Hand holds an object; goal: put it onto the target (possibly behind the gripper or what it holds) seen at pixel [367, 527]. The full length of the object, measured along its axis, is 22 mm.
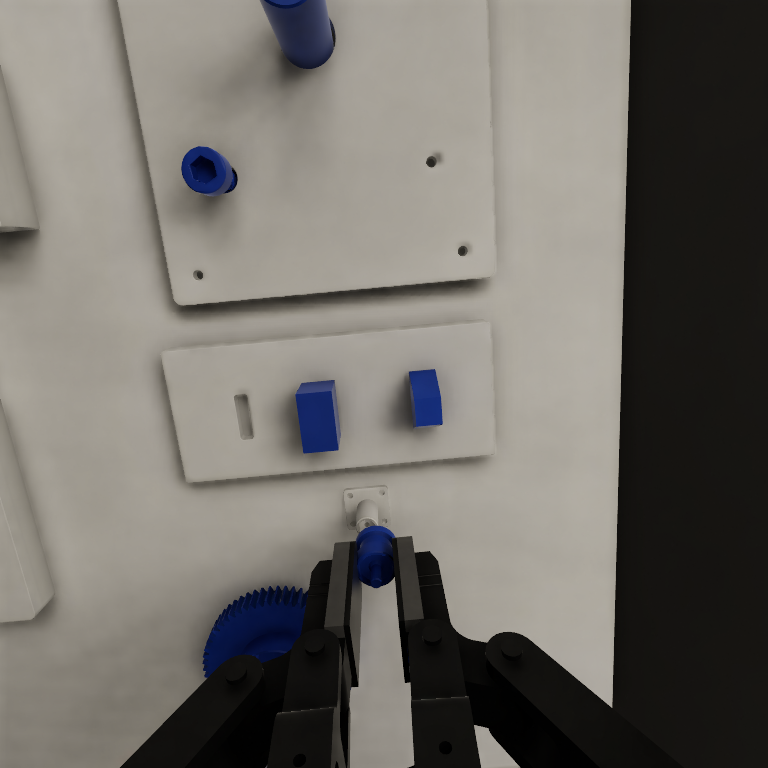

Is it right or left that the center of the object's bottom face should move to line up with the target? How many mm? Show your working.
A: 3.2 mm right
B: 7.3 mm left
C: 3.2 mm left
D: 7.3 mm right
Leading end at [376, 543], target at [367, 527]
Gap along the axis ≈ 10.9 mm
Pushed straight on, it lands at [375, 527]
Its miss has a component of 8.7 px right
Scale that way ≈ 2.71 px/mm
Offset = 8.7 / 2.71 = 3.2 mm
So: C
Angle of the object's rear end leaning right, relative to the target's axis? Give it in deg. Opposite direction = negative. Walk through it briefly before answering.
Leading end at [376, 543]
20 mm back along its center line: [376, 578]
If it were straight, that would be at [376, 578]
The difference has a component of 0.5 px left
At about 3.21 px/mm, that's 0.5 / 3.21 = 0.2 mm
Its rear end leans asin(0.2 / 20) = 1° that way, so its leading end points right
So: -1
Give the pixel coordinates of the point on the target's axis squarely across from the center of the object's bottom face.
[366, 543]
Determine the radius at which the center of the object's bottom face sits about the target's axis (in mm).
3.2 mm
